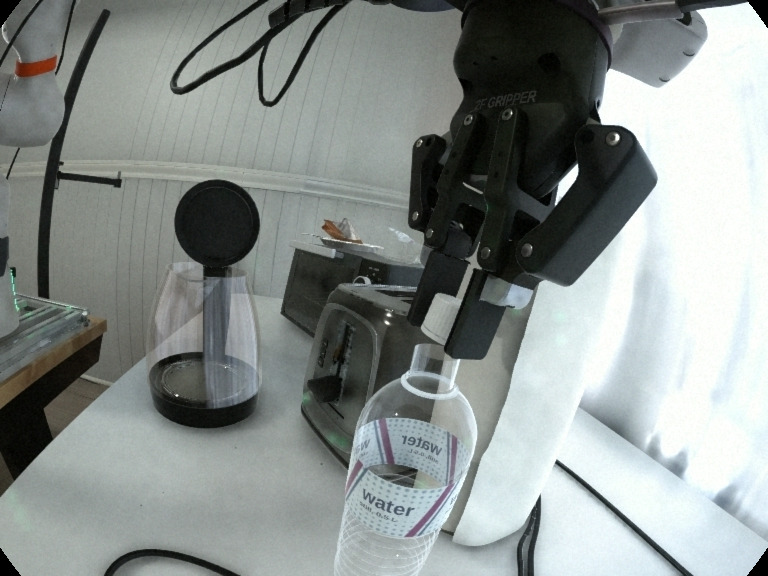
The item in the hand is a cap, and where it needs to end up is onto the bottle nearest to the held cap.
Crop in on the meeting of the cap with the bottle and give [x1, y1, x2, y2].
[360, 300, 480, 420]
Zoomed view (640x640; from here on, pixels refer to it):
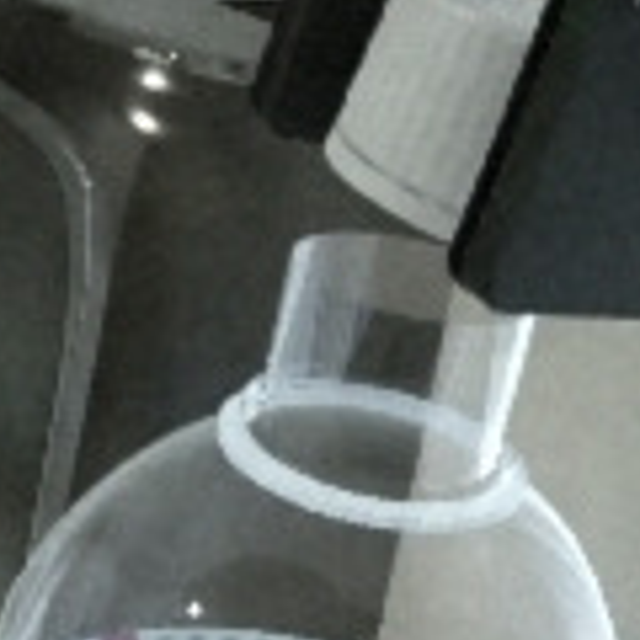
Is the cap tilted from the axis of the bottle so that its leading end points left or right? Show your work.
Leading end at [466, 205]
10 mm back along its center line: [511, 104]
If it were straight, that would be at [490, 97]
The difference has a component of 21.6 px right
At about 11.26 px/mm, that's 21.6 / 11.26 = 1.9 mm
Its top leans asin(1.9 / 10) = 11° that way, so its leading end points left
Answer: Left
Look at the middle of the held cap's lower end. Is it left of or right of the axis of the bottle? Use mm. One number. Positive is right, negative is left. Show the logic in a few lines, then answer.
Leading end at [466, 205], bottle at [416, 275]
Gap along the axis ≈ 6.0 mm
Pushed straight on, it lands at [451, 267]
Its miss has a component of 32.8 px right
Scale that way ≈ 11.18 px/mm
Offset = 32.8 / 11.18 = 2.9 mm
Answer: 2.9
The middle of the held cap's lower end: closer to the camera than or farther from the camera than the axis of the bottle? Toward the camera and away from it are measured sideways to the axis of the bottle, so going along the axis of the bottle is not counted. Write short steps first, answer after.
Leading end at [466, 205], bottle at [416, 275]
Gap along the axis ≈ 6.0 mm
Pushed straight on, it lands at [451, 267]
Its miss has a component of 15.1 px farther from the camera
Scale that way ≈ 3.33 px/mm
Offset = 15.1 / 3.33 = 4.5 mm
Answer: Farther
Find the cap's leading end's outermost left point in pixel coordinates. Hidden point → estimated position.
[326, 144]
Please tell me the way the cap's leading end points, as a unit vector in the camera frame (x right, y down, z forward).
[-0.36, 0.92, 0.17]
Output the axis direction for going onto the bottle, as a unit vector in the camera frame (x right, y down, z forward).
[-0.17, 0.97, 0.14]
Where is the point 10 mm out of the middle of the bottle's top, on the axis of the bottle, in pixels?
[440, 167]
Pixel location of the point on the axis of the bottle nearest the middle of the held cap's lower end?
[431, 211]
